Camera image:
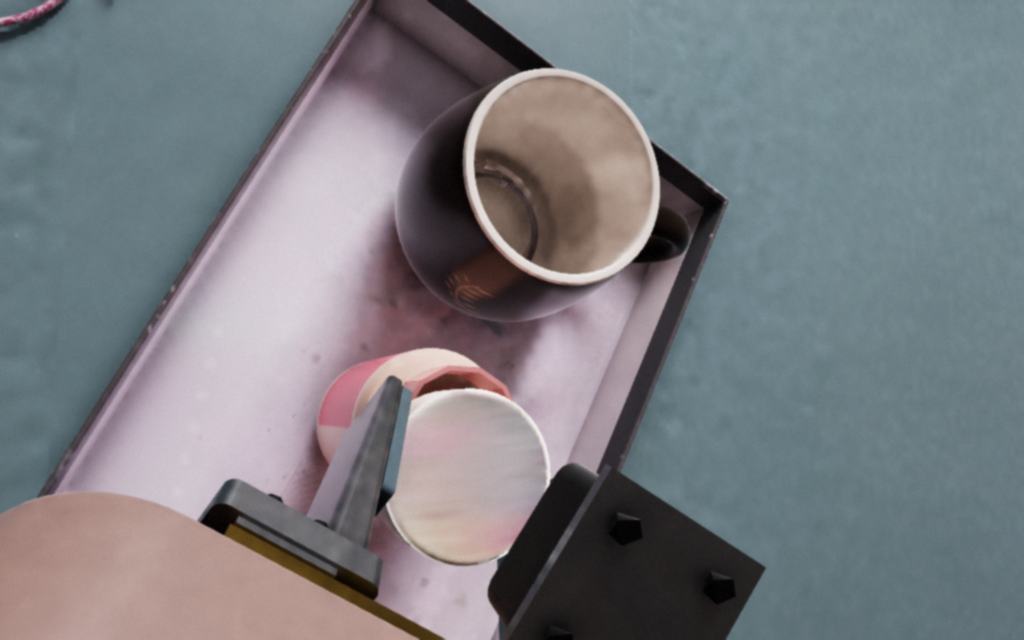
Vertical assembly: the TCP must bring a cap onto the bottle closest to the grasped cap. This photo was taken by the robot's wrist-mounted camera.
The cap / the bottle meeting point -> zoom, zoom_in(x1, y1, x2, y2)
zoom_in(310, 290, 650, 630)
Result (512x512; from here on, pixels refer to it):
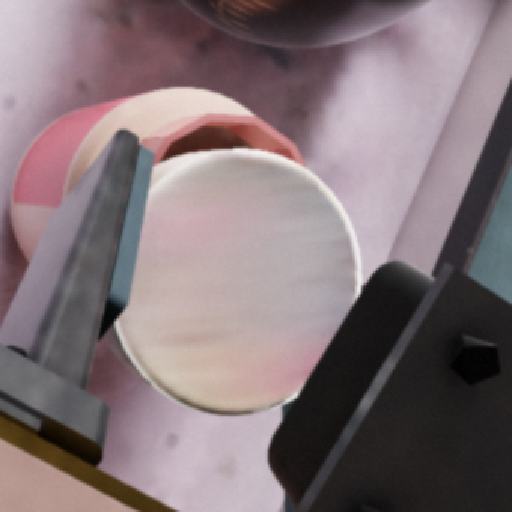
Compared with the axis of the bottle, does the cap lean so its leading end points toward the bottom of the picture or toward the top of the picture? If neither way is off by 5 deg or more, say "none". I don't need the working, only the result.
none
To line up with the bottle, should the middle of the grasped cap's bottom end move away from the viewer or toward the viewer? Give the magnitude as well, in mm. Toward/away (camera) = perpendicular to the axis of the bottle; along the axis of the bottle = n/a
away, 6 mm
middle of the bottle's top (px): (229,209)
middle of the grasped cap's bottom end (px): (208,272)
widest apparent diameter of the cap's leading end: 246 px
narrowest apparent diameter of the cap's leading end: 229 px
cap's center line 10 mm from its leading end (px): (226,276)
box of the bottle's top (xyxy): [136, 114, 315, 307]
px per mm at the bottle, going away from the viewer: 5.2
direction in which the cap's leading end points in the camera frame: [-0.37, 0.11, 0.92]
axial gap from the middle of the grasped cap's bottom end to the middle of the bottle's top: 10 mm
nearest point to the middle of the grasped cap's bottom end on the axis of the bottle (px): (248,211)
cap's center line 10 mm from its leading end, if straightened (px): (228,276)
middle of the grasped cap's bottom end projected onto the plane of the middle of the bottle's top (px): (190,267)
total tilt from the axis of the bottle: 2 deg
